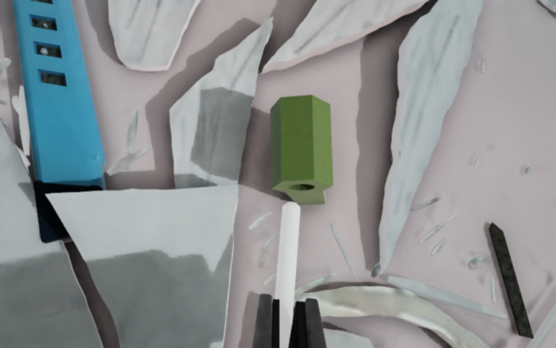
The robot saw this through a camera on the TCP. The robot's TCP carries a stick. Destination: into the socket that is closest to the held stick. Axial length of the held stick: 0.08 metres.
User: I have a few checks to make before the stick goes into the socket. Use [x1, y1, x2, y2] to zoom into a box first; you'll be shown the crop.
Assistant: [210, 130, 360, 280]
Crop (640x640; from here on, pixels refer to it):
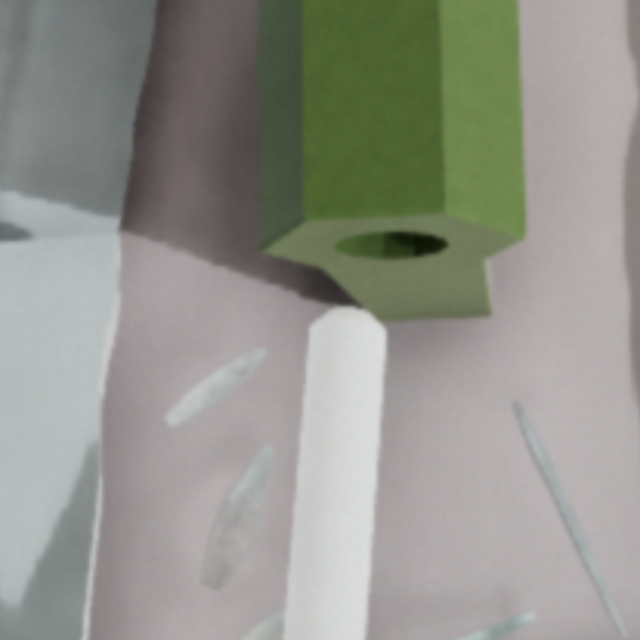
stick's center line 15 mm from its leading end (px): [337, 473]
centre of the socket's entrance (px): [391, 245]
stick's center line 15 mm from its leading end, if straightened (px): [352, 478]
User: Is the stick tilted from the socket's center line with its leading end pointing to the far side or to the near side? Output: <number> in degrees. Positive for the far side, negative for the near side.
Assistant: +8.2
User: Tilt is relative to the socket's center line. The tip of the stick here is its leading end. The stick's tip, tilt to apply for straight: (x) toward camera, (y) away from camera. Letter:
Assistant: x
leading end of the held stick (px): [349, 314]
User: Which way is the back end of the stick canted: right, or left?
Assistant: It's canted left.
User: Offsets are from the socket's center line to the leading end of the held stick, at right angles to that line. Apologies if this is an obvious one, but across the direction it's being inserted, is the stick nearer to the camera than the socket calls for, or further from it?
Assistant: nearer
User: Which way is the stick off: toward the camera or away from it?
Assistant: Toward the camera, 2.9 mm.
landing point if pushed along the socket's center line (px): [348, 239]
